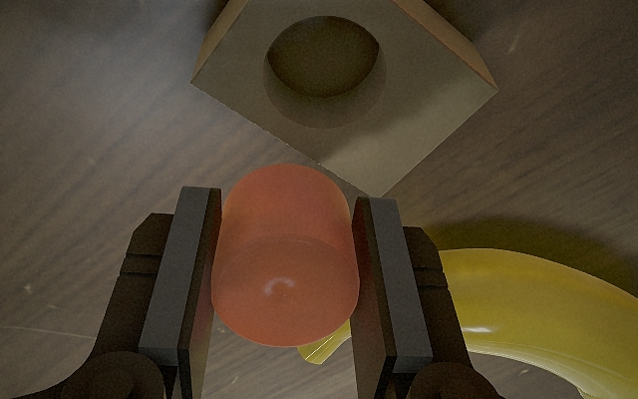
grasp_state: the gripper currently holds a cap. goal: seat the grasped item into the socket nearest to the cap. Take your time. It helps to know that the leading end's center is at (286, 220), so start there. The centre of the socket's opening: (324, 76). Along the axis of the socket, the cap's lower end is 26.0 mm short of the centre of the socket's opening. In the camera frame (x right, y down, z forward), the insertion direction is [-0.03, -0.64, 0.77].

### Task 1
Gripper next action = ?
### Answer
Swing the cap's back end 10° away from the camera, pivoting on its leading end. Move the cap 9 mm right and 20 mm towards the camera. Then guide it straight in.
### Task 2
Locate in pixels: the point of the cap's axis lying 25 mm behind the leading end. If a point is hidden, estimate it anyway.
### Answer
(285, 296)
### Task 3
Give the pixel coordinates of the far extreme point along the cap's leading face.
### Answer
(288, 270)
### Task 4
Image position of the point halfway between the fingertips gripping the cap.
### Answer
(286, 250)
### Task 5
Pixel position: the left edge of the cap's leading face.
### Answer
(222, 221)
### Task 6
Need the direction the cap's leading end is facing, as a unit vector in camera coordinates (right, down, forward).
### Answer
[-0.04, -0.50, 0.86]
